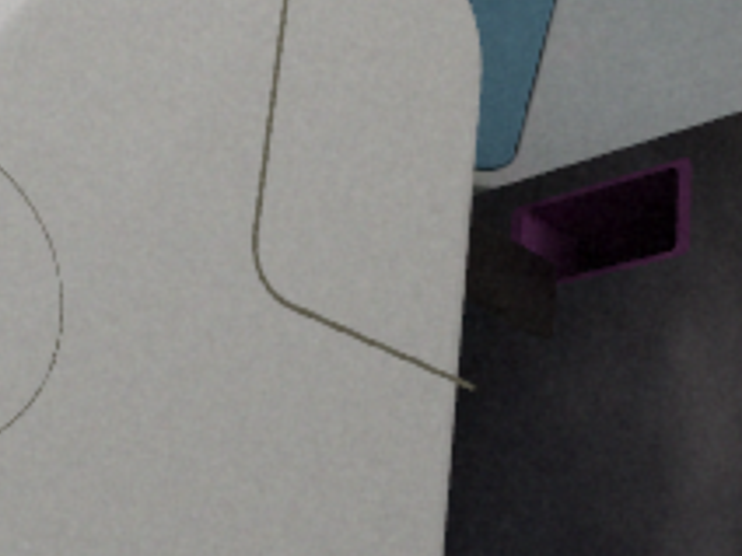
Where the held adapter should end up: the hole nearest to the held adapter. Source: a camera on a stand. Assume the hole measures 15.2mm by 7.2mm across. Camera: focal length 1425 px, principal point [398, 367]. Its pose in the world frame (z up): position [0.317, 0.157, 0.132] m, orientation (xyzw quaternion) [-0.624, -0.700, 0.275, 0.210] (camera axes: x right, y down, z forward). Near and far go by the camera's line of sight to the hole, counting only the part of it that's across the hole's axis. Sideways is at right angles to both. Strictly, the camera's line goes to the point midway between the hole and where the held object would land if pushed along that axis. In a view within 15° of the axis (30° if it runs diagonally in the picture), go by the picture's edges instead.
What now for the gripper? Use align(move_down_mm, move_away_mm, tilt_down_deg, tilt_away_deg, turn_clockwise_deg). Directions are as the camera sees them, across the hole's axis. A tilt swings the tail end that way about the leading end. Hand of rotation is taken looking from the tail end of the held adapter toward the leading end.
align(-10.4, -1.0, 0, 1, -1)
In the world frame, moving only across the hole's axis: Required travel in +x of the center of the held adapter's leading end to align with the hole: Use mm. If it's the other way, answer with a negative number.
-6
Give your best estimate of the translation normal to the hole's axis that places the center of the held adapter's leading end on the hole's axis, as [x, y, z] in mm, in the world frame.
[-6.1, 5.3, 6.7]
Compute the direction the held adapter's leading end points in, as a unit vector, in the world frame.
[-0.31, 0.58, -0.75]
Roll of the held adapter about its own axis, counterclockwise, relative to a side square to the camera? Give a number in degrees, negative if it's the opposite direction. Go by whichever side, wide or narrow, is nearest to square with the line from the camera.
30.2
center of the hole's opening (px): [595, 229]
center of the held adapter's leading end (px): [485, 317]
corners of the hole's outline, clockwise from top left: [522, 211], [678, 165], [676, 249], [518, 289]
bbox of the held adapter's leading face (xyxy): [414, 264, 561, 366]
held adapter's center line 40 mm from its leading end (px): [76, 108]
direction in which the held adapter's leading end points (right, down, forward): [0.66, 0.29, 0.70]
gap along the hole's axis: 5 mm
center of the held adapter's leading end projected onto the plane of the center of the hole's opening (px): [522, 336]
